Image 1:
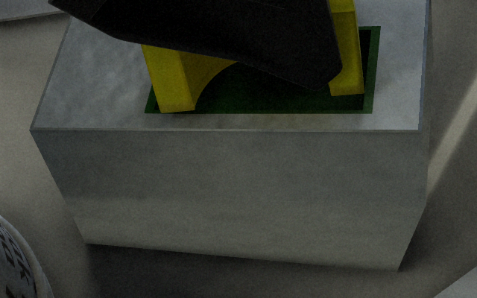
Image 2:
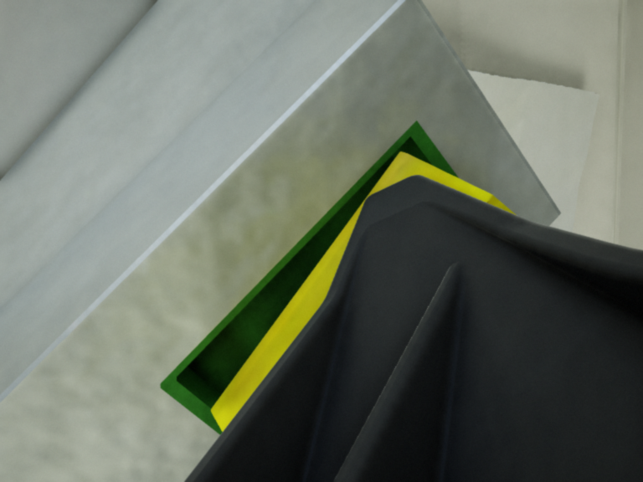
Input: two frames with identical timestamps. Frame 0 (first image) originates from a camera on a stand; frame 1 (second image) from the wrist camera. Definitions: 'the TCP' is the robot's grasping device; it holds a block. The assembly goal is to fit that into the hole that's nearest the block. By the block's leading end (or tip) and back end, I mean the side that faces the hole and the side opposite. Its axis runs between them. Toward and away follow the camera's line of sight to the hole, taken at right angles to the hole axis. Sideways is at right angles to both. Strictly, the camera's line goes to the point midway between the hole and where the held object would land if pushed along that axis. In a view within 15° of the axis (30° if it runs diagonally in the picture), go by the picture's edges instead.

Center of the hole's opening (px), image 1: (263, 69)
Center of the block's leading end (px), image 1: (261, 68)
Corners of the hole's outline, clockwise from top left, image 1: (174, 32), (371, 29), (362, 110), (153, 110)
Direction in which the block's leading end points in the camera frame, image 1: [0.16, 0.65, 0.74]
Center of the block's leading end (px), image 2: (356, 318)
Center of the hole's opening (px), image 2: (345, 307)
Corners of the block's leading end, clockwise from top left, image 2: (398, 150), (492, 236), (318, 471), (206, 409)
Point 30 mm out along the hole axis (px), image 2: (423, 374)
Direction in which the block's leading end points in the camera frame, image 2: [-0.41, -0.27, 0.87]
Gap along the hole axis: 0.3 cm
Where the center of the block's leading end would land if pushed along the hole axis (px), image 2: (350, 313)
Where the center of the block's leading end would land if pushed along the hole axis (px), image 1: (262, 74)
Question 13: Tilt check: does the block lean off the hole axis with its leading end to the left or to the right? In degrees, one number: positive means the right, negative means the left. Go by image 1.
-1.1
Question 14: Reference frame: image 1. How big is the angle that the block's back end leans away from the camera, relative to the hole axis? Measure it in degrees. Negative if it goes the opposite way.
1.0
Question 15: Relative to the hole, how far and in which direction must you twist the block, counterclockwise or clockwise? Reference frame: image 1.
Twist it 8.5° clockwise.
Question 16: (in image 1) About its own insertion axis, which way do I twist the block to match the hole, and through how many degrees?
Clockwise, through 8.5 degrees.
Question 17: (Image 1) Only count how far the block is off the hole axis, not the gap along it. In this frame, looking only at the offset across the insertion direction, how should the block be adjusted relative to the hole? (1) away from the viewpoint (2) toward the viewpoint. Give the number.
1
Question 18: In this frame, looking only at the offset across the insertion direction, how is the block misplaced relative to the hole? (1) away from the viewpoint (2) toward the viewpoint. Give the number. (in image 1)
2
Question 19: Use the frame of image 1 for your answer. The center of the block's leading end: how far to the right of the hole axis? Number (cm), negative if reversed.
-0.1
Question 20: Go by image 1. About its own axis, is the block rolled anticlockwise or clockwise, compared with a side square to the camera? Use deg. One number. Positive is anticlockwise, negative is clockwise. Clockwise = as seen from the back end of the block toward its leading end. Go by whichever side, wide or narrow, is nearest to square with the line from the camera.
-7.6
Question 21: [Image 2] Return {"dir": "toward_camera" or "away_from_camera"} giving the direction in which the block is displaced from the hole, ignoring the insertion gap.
{"dir": "away_from_camera"}
